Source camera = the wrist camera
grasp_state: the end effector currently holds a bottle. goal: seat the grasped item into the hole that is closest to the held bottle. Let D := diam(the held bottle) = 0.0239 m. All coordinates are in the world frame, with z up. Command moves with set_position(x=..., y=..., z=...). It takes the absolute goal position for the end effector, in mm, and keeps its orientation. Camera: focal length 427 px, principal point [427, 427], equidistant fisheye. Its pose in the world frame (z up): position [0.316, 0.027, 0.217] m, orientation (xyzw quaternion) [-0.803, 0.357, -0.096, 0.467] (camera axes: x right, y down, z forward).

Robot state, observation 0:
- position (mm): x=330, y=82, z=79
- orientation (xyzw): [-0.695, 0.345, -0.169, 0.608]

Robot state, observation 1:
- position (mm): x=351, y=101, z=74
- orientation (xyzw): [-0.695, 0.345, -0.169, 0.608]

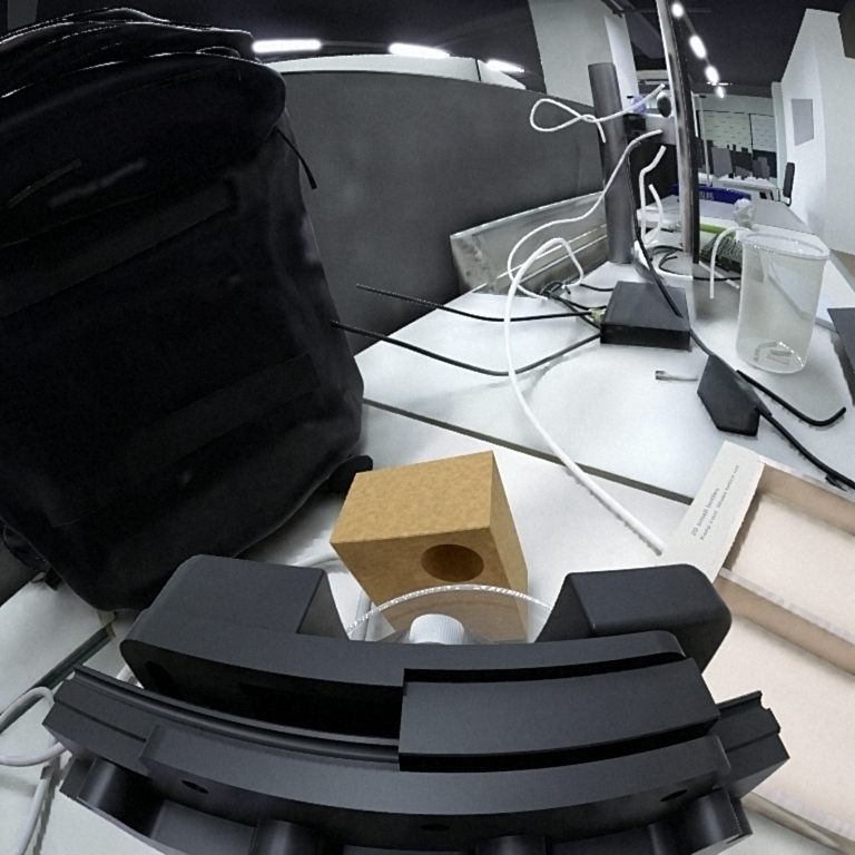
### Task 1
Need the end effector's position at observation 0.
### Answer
x=330, y=82, z=79
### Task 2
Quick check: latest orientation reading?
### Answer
[-0.695, 0.345, -0.169, 0.608]
